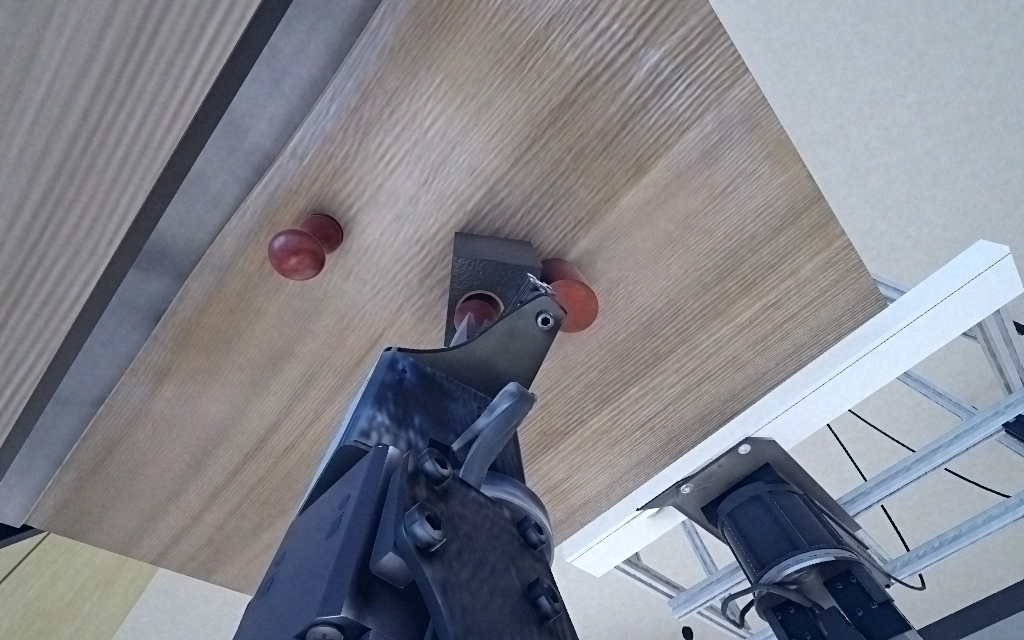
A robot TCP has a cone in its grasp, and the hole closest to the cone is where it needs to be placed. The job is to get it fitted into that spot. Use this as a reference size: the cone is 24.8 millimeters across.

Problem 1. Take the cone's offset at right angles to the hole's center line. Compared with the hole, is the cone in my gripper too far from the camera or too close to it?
It's too far from the camera.
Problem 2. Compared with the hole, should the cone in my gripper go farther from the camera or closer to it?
It should go closer to the camera.
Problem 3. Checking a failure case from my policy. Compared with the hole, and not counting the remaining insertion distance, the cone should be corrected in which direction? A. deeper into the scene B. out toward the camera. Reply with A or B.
B
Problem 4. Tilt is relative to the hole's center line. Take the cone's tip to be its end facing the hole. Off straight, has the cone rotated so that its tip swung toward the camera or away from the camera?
Away from the camera
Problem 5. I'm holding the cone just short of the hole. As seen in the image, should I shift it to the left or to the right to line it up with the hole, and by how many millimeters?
To the right, 3.0 mm
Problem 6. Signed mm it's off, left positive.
3.0 mm
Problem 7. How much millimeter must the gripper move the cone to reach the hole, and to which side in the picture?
3.0 mm to the right
